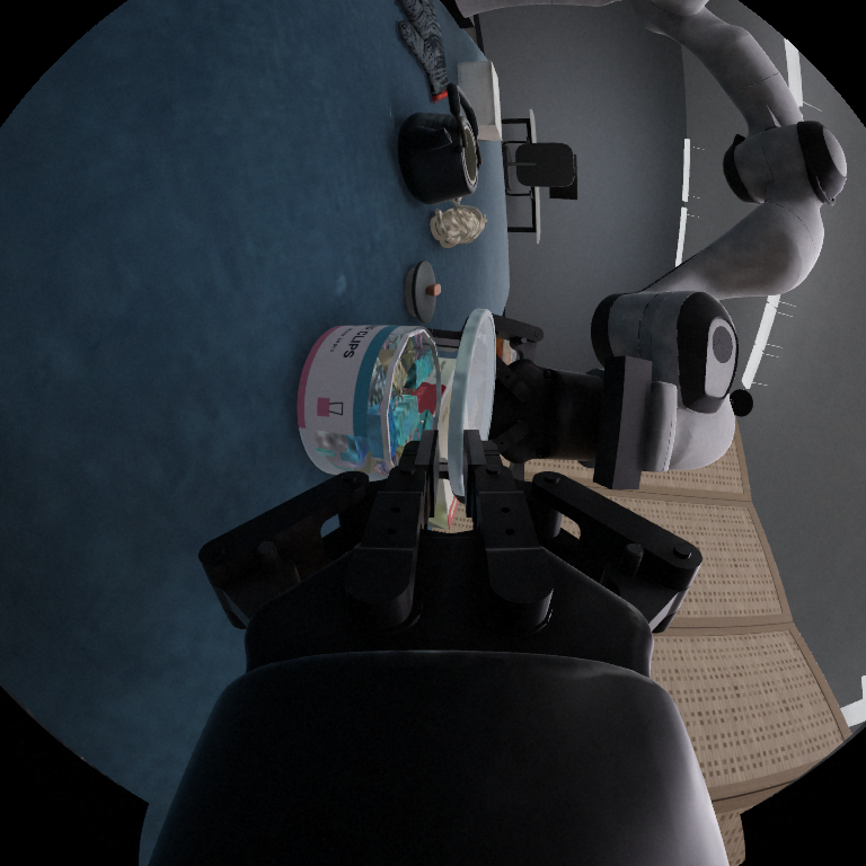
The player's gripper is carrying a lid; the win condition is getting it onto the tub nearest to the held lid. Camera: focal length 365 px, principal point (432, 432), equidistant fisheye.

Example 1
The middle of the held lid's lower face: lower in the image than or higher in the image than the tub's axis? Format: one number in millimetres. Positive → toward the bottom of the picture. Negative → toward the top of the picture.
-5.9

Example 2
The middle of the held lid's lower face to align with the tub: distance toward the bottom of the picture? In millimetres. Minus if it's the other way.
5.9

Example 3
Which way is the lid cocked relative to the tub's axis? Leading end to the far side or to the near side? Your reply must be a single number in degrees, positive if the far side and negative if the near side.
-1

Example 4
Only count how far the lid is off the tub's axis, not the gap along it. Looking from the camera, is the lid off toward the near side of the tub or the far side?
Near side

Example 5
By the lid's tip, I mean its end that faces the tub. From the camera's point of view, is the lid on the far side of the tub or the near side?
The near side

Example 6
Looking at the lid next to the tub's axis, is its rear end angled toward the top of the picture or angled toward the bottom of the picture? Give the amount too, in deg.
1° down

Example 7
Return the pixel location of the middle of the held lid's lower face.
(471, 402)

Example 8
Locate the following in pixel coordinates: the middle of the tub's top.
(419, 408)

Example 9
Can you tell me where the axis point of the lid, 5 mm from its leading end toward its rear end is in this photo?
(480, 403)

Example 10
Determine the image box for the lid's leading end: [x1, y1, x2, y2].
[447, 309, 487, 494]

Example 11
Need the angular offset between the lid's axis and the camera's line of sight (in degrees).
80

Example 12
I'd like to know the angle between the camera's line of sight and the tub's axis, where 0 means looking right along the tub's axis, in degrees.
71

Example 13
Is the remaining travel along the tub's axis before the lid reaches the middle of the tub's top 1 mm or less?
No

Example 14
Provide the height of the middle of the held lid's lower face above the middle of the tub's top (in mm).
33.5

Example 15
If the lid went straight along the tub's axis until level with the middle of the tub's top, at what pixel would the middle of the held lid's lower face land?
(414, 397)

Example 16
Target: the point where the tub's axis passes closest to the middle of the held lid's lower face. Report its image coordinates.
(474, 413)

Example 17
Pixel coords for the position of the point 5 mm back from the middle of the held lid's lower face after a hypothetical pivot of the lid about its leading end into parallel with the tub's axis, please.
(480, 403)
